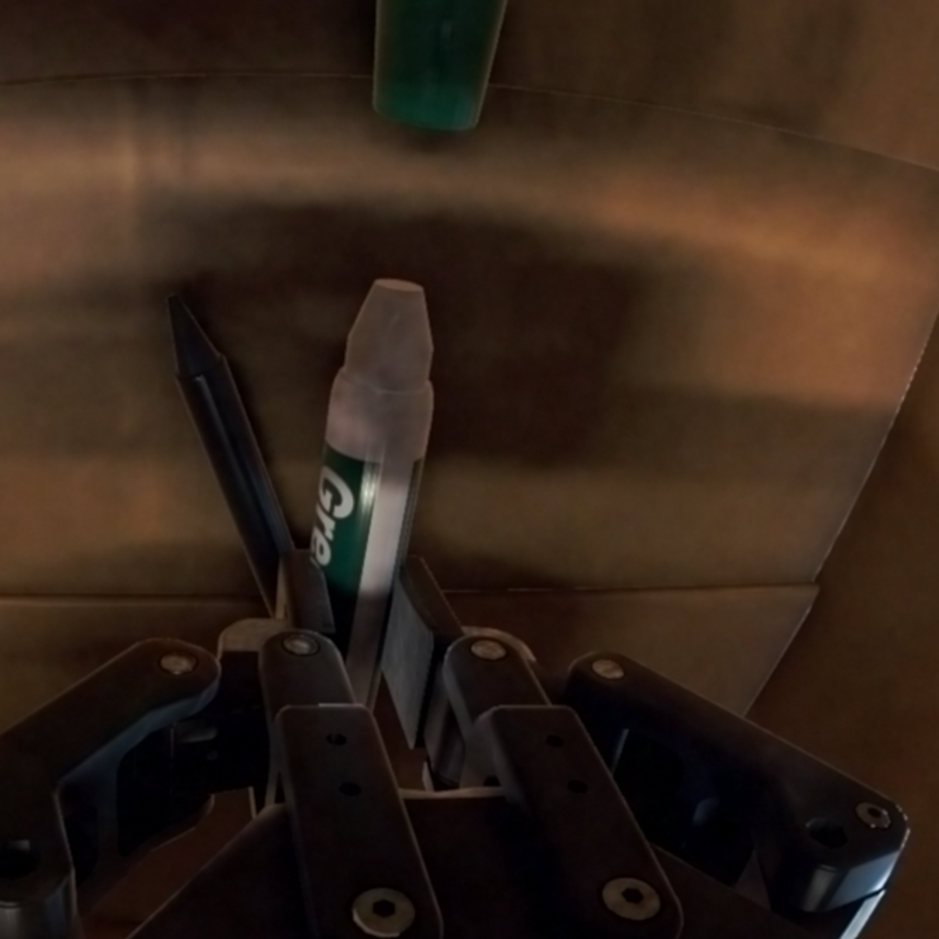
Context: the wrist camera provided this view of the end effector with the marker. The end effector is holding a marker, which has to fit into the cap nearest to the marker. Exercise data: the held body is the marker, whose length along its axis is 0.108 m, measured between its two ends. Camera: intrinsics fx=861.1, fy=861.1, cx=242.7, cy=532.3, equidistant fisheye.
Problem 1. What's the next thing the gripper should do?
Tilt the marker's rear end 13° farther from the camera, pivoting on its leading end. Move the marker 2.7 mm farther from the camera. Then push it straight in.
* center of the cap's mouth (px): [425, 115]
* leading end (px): [398, 285]
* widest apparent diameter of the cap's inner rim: 95 px
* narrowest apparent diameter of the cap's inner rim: 20 px
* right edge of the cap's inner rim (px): [471, 123]
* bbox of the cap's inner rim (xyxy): [377, 103, 471, 128]
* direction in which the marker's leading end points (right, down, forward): [0.08, -0.87, -0.48]
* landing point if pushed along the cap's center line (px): [424, 118]
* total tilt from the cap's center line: 13°
